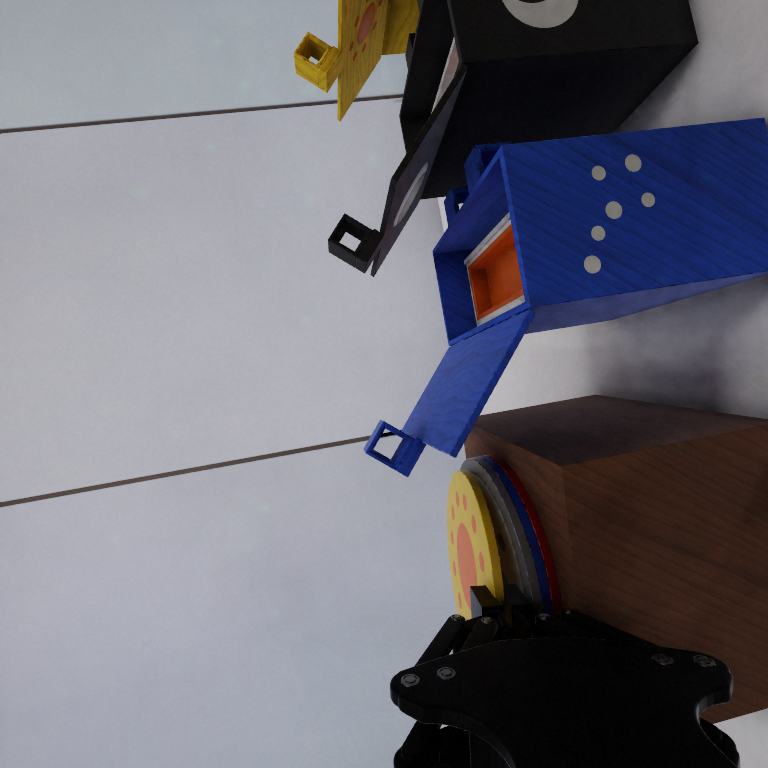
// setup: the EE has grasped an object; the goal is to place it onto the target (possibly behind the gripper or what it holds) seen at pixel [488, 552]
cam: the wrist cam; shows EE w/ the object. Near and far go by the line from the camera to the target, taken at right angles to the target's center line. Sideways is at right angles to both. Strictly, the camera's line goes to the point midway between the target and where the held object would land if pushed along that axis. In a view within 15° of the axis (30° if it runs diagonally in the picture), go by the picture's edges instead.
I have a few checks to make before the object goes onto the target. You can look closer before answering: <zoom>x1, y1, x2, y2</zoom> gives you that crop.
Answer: <zoom>270, 328, 710, 768</zoom>
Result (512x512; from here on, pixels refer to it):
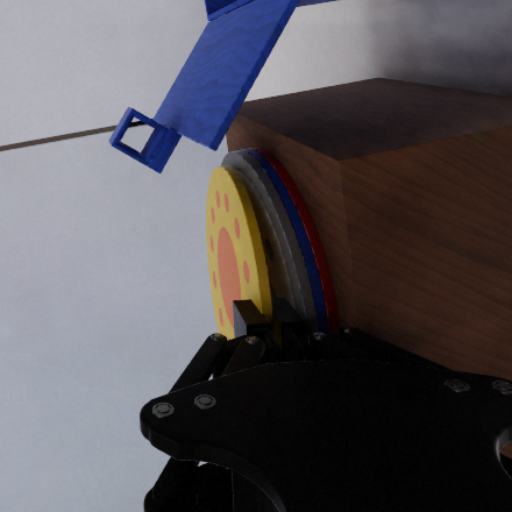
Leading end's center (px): (237, 275)
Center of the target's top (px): (254, 261)
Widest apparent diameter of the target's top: 245 px
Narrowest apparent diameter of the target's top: 61 px
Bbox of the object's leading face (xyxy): [213, 165, 274, 405]
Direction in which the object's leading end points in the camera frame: [1.00, -0.04, 0.06]
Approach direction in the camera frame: [0.98, -0.16, 0.12]
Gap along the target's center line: 7.5 mm
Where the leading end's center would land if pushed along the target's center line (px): (254, 272)
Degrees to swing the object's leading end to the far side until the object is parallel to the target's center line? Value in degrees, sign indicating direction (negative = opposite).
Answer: 0
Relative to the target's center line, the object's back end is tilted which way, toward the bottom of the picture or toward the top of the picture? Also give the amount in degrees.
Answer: 8° up
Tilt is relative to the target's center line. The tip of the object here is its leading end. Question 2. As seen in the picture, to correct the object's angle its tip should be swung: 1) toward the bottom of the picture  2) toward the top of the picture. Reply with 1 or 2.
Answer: 2
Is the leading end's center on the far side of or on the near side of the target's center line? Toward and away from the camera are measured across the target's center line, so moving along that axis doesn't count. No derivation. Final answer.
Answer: Far side
